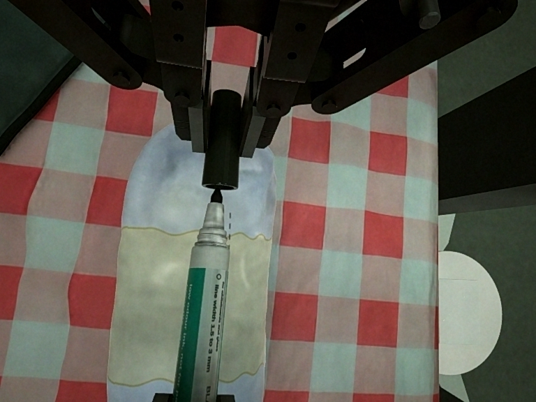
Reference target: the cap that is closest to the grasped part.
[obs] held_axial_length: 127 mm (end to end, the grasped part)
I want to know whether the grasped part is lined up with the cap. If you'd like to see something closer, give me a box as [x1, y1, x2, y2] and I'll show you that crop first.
[160, 160, 260, 260]
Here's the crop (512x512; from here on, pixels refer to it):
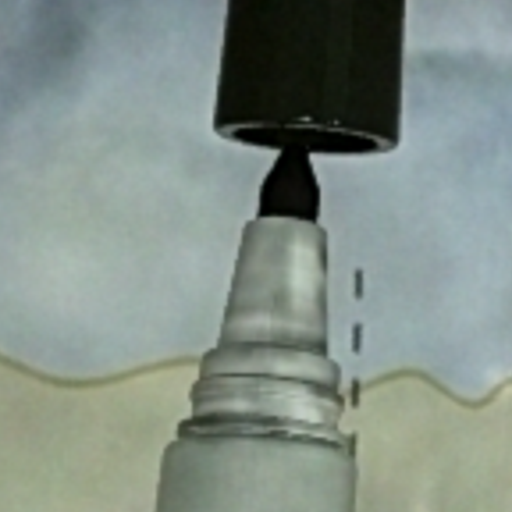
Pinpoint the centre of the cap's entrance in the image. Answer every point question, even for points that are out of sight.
(306, 139)
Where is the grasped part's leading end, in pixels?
(295, 145)
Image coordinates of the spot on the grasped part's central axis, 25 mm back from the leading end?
(264, 433)
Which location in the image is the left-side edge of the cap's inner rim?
(233, 133)
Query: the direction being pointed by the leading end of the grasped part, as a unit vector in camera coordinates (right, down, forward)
[0.05, -0.95, 0.32]
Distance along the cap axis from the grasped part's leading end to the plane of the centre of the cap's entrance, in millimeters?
1 mm
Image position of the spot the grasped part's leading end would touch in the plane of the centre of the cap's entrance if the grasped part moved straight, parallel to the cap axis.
(296, 132)
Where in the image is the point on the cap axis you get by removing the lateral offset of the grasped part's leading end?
(305, 152)
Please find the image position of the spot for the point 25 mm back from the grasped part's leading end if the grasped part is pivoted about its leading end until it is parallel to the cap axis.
(272, 438)
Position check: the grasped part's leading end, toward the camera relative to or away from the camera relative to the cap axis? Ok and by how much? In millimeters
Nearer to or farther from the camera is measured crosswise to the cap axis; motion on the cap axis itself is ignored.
toward, 4 mm
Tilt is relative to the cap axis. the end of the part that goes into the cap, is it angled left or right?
right
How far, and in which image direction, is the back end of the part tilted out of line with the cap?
2° to the left
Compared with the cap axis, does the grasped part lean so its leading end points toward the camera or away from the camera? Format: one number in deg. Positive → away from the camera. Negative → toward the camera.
11
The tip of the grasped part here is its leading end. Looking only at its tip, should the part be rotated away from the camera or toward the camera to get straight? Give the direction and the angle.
Toward the camera, 11°
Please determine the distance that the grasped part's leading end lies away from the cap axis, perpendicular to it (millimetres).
4 mm
